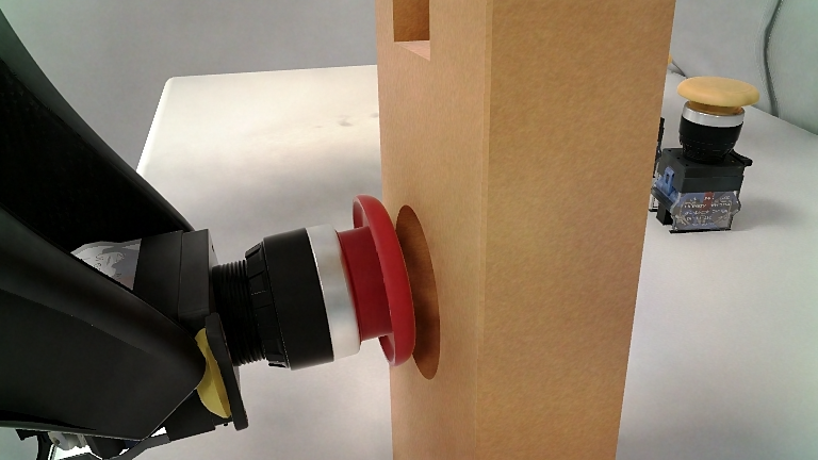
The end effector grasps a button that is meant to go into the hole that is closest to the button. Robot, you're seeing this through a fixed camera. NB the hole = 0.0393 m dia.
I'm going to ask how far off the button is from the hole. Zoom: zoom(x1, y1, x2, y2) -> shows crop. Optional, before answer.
zoom(160, 10, 610, 460)
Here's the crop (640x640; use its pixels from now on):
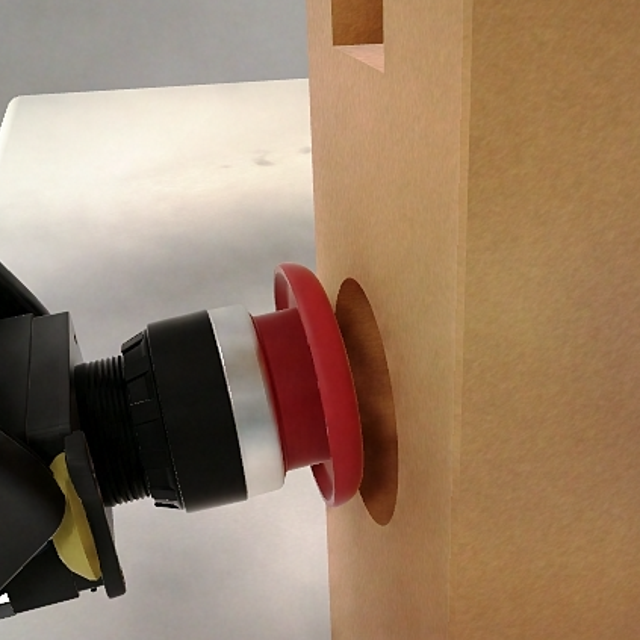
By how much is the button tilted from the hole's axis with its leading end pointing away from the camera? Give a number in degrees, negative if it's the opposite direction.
-2
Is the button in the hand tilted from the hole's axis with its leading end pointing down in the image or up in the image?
Up
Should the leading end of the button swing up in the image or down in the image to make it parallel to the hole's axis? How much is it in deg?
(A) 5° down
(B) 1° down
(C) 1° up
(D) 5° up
A
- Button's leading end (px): x=338, y=376
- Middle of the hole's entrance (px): x=362, y=400
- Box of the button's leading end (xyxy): [310, 266, 371, 487]
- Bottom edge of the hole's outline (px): x=379, y=525
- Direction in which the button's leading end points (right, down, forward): [0.96, -0.21, 0.19]
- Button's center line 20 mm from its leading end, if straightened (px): x=209, y=394
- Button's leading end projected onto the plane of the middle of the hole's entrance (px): x=362, y=373
